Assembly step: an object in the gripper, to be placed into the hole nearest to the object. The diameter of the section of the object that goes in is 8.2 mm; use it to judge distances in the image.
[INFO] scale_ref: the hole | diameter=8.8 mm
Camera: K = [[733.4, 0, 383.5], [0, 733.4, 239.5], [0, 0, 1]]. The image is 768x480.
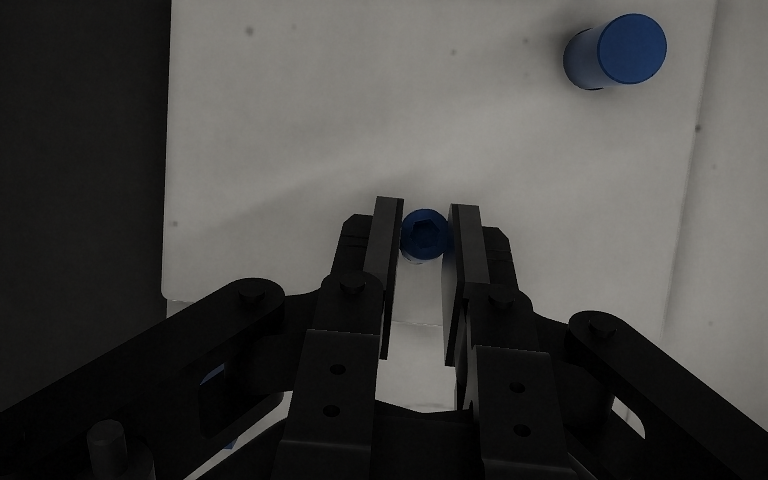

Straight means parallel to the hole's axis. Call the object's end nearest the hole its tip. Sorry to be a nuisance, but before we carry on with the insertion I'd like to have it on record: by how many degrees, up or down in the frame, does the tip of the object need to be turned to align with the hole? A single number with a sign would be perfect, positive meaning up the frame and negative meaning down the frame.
+16.4°
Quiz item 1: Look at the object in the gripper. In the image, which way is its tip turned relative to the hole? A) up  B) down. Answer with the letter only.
B
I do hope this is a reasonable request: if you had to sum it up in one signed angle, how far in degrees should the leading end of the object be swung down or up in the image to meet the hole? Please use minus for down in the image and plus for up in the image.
+16.4°
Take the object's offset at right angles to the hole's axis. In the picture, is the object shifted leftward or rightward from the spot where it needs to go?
It's shifted leftward.
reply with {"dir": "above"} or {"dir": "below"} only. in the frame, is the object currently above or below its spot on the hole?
{"dir": "above"}
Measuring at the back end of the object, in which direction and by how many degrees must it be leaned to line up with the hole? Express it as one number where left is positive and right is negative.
+4.5°
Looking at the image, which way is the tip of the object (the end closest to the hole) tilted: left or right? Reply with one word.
left
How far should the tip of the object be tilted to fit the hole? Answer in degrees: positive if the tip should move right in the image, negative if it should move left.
+4.5°
